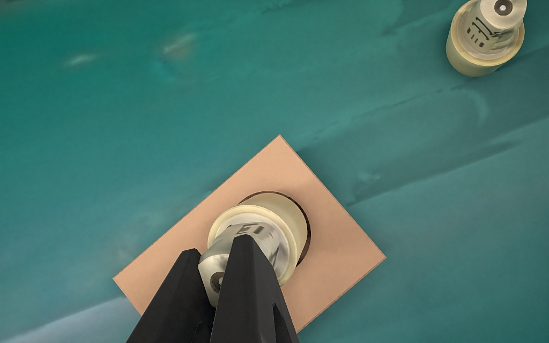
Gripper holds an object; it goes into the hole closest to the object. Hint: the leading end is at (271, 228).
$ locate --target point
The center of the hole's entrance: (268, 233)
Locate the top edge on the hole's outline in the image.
(268, 190)
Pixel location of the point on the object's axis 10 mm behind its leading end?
(261, 239)
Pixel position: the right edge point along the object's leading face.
(308, 229)
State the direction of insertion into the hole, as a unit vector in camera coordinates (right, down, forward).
[0.12, 0.09, 0.99]
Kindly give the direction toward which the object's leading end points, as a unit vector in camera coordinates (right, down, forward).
[0.24, -0.18, 0.95]
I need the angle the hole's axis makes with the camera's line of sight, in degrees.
8
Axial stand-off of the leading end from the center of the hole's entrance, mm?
Can't tell exactly from nearly end-on: probably 0 to 15 mm. A look from the side would help.
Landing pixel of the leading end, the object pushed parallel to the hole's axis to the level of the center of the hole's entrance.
(274, 228)
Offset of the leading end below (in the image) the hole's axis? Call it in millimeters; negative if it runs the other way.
-1.4
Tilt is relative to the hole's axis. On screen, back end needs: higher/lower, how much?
Higher, 16°
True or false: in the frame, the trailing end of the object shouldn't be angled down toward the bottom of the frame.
True
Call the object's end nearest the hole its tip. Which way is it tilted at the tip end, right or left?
right
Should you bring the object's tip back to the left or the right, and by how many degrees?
The left, 7°
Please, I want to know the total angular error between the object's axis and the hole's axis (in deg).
18
